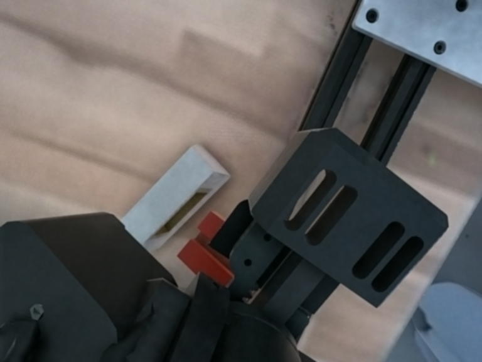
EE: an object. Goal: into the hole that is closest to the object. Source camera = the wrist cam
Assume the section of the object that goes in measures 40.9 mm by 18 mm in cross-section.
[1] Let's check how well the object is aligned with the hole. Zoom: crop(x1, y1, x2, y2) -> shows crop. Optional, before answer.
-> crop(120, 140, 270, 290)
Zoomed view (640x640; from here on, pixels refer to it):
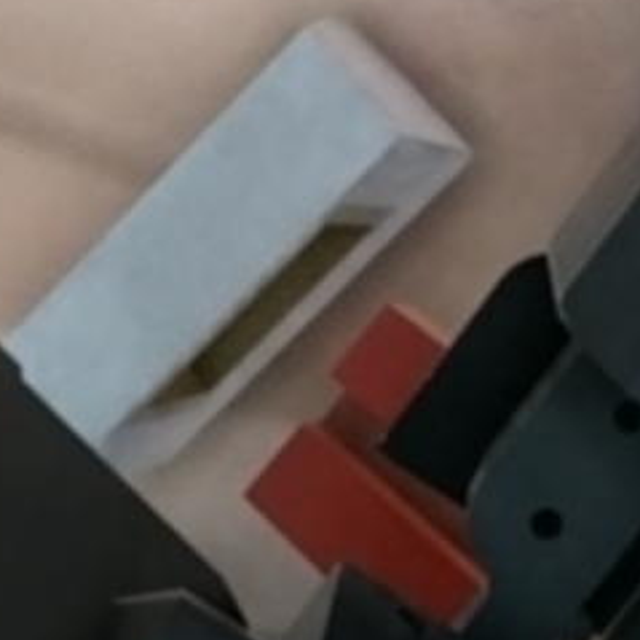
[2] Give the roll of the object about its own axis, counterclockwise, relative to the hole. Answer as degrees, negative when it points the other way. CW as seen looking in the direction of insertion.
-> -8
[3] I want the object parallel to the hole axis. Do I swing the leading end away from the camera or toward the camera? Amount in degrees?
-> 4 degrees toward
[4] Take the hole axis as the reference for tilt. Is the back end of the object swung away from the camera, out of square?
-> No
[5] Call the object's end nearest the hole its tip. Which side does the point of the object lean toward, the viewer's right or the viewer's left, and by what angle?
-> The viewer's left, 8°
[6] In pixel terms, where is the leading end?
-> x=329, y=394
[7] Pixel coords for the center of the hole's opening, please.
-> x=263, y=314
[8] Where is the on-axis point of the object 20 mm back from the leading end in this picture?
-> x=415, y=470
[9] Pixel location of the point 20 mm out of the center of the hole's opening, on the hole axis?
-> x=335, y=399
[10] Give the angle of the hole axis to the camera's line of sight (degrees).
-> 75
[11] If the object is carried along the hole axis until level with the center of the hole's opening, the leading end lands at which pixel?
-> x=262, y=315
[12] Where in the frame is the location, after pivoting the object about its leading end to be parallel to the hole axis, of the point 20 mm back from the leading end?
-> x=403, y=483
